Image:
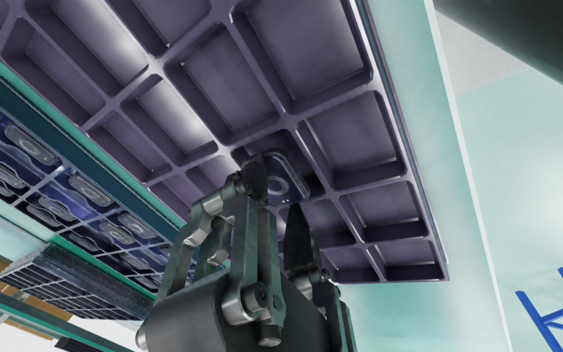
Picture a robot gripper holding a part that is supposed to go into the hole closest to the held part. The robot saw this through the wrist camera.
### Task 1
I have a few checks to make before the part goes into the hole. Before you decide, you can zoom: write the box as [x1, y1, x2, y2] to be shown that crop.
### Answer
[190, 50, 360, 220]
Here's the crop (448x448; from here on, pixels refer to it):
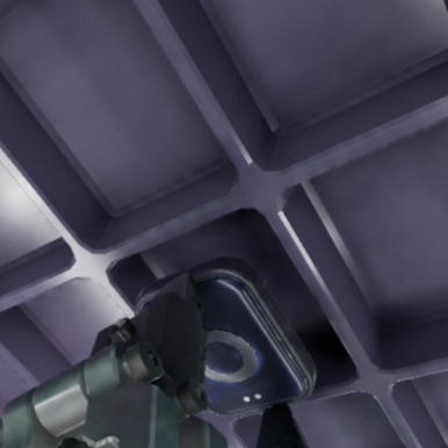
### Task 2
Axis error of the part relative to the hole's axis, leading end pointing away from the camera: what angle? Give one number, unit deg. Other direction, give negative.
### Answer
1
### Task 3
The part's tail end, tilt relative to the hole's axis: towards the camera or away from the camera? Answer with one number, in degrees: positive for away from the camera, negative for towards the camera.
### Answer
-1
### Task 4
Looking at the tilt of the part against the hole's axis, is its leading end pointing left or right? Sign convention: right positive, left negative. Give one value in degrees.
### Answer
-1
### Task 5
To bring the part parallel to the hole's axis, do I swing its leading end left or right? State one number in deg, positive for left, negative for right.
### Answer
-1
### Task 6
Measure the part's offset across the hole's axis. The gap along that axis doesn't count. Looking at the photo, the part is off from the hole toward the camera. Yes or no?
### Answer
Yes
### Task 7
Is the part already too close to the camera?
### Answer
Yes
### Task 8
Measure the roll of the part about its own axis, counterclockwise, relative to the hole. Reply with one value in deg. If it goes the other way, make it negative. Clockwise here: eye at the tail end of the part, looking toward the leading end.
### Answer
-1
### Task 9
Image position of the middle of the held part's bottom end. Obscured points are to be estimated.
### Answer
[230, 334]
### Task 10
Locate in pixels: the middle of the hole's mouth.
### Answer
[233, 324]
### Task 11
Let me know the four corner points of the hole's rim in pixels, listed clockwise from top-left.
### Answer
[99, 268], [256, 200], [365, 379], [217, 414]
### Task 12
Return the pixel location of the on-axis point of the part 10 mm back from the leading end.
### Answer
[222, 356]
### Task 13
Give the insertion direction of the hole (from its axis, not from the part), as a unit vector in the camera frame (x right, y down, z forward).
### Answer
[0.23, -0.65, 0.73]
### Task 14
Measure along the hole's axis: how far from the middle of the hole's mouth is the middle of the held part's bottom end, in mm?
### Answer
7.1 mm
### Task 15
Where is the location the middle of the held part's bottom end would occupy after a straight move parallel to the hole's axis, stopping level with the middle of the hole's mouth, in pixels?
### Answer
[235, 318]
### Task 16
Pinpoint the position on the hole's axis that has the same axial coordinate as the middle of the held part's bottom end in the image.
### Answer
[228, 340]
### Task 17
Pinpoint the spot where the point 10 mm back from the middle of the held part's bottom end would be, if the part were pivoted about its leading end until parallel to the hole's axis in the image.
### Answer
[221, 356]
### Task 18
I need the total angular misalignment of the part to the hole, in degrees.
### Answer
2 degrees
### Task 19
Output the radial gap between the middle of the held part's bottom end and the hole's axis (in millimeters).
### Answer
2.6 mm
